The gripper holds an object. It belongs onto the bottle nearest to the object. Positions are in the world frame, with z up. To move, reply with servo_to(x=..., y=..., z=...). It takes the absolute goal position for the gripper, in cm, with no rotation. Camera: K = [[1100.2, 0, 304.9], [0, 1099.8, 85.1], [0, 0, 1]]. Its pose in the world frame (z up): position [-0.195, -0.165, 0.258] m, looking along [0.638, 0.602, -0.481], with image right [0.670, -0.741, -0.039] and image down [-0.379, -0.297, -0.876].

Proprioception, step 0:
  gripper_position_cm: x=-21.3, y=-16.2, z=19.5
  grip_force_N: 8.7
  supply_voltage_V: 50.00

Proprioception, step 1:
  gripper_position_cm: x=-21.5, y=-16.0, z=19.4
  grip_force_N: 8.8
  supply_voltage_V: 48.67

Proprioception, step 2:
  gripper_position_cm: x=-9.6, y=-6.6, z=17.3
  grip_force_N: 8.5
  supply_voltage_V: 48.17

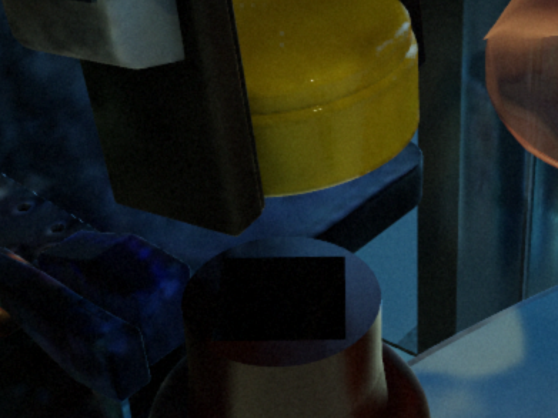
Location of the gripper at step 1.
x=-21.5, y=-16.0, z=19.4

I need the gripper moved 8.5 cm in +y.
servo_to(x=-9.6, y=1.9, z=17.3)
